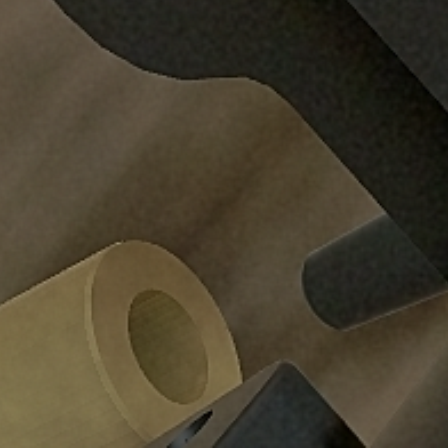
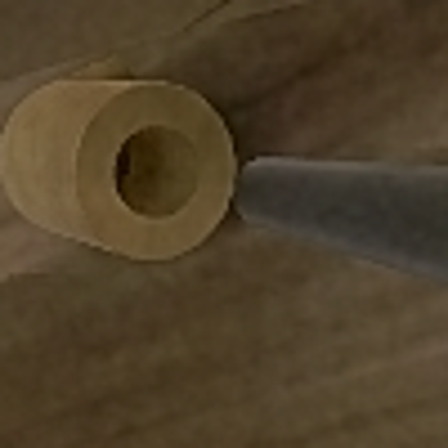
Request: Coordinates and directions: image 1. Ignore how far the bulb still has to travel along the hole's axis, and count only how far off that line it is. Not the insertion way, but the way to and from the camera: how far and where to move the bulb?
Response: 5 mm closer to the camera
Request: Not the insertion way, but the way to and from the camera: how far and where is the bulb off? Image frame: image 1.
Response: 5 mm too far from the camera
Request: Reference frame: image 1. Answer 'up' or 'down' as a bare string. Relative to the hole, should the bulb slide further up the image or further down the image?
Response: up
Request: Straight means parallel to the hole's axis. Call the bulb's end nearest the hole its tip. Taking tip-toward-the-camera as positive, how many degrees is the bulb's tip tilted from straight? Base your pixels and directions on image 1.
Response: 4 degrees
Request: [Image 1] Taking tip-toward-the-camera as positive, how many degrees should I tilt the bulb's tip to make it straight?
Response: -4 degrees
